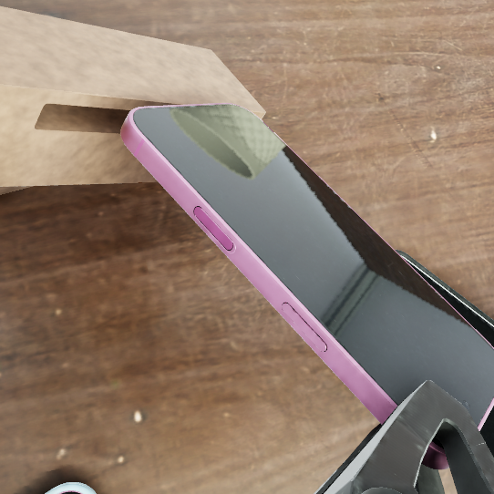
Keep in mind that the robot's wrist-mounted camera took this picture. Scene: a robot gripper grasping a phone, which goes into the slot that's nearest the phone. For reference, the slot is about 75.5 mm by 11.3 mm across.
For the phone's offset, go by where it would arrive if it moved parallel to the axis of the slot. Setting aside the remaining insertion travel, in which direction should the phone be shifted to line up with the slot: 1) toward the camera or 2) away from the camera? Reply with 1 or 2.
2
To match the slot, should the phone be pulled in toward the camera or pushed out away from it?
Pushed out
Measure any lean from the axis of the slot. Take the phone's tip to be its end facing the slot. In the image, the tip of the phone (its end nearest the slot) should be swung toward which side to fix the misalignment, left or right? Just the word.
right
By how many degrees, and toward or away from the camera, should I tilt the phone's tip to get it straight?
7 degrees, away from the camera.
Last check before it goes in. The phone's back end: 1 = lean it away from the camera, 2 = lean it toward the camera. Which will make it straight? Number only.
2
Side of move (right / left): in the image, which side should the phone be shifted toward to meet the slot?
Left
